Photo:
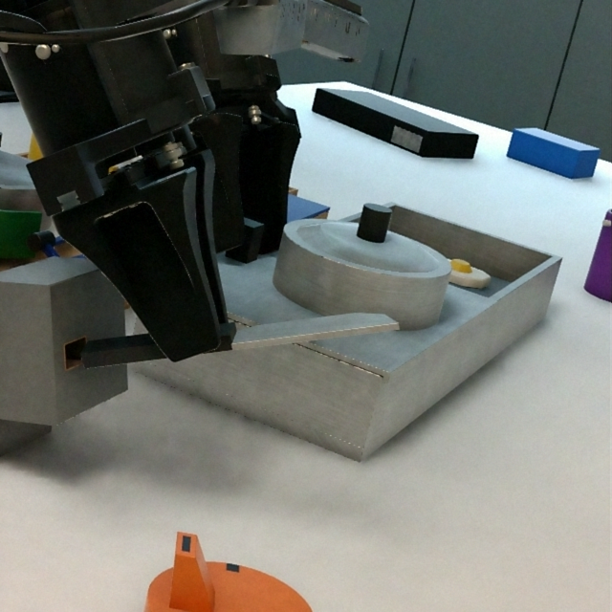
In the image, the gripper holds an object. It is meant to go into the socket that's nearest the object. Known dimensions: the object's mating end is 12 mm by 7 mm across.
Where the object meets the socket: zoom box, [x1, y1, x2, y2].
[0, 270, 160, 430]
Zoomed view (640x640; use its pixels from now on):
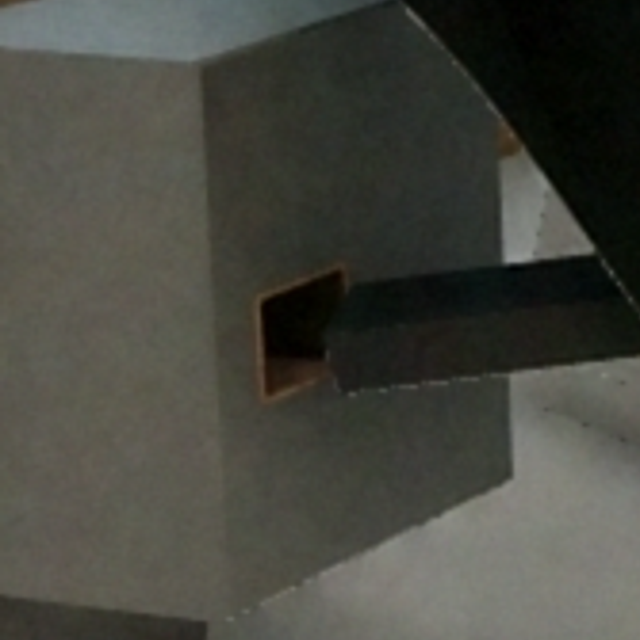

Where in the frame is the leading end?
x=344, y=339

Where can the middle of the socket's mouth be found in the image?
x=304, y=332

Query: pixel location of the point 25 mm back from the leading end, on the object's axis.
x=581, y=309

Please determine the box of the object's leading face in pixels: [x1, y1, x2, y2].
[320, 282, 368, 396]

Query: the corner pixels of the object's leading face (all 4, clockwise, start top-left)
x=351, y=282, x=368, y=343, x=337, y=396, x=320, y=334

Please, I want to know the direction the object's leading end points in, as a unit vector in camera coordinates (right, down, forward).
[-0.98, 0.13, 0.18]

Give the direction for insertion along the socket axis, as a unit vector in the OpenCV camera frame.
[-0.92, -0.07, 0.39]

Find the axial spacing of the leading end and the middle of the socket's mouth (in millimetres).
6.2 mm

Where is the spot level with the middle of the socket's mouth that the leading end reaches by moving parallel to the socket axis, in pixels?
x=292, y=333

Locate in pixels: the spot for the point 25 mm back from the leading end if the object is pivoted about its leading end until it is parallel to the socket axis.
x=560, y=360

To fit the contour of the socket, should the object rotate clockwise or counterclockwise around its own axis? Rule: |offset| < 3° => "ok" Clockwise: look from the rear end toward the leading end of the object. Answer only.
Clockwise

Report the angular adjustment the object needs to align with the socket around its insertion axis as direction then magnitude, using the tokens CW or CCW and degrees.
CW 13

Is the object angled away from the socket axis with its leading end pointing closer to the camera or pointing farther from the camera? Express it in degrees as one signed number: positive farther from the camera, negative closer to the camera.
-12

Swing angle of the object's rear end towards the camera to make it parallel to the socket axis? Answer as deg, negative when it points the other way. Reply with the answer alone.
12

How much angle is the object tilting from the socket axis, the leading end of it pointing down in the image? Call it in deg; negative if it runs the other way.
12

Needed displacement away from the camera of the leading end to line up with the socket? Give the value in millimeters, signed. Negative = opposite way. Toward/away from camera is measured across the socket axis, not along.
2.2
